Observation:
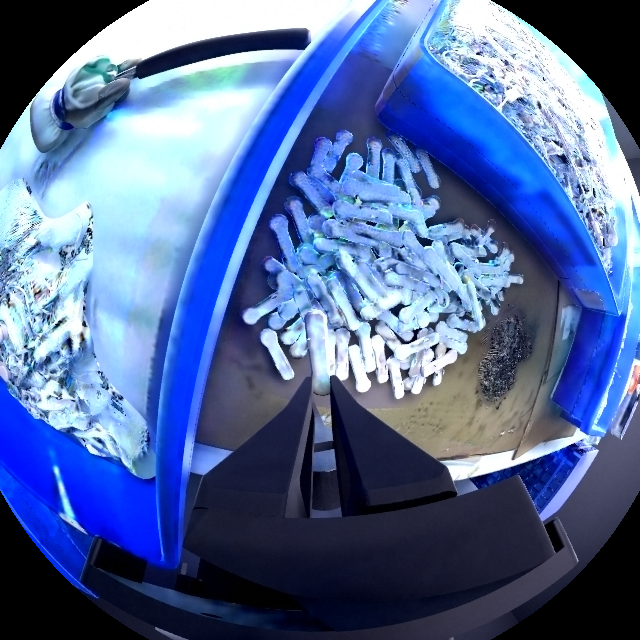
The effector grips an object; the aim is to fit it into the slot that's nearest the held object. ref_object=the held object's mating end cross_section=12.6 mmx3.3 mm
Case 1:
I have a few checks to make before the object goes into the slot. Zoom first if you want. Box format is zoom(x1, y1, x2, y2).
zoom(230, 310, 440, 520)
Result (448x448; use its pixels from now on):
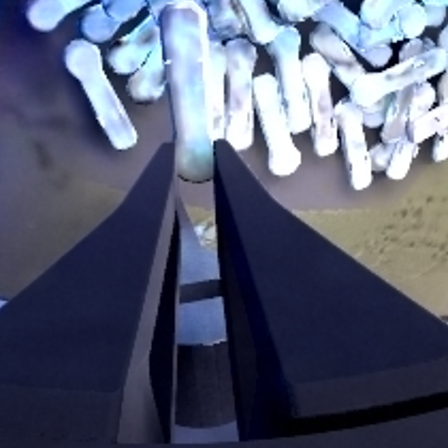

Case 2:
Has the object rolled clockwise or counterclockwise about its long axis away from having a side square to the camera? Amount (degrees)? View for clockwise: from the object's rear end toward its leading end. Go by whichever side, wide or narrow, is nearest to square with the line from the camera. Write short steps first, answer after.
Across its leading end, its midline runs from (181, 182) to (215, 181)
Square to the camera, that would run from (181, 184) to (215, 180)
So it's rolled about 9° clockwise
Answer: 9 deg clockwise

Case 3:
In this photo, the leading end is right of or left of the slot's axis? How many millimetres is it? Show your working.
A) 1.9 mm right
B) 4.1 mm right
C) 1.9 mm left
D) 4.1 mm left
Leading end at (198, 182), slot at (193, 292)
Gap along the axis ≈ 32.1 mm
Pushed straight in, it lands at (209, 289)
Its miss has a component of 16.4 px right
Scale that way ≈ 3.99 px/mm
Offset = 16.4 / 3.99 = 4.1 mm
Answer: B

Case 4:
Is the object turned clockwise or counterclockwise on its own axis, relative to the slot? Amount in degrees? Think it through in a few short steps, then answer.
Across its leading end, its midline runs from (181, 182) to (215, 181)
Matched to the slot, that would run from (182, 185) to (215, 179)
So it's rolled about 16° clockwise
Answer: 16 deg clockwise

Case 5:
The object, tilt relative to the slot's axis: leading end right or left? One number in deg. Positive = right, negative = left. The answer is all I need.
0
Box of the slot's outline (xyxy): [159, 278, 226, 306]
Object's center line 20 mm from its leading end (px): (190, 99)
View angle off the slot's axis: 49 deg
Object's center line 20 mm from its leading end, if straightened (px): (190, 100)
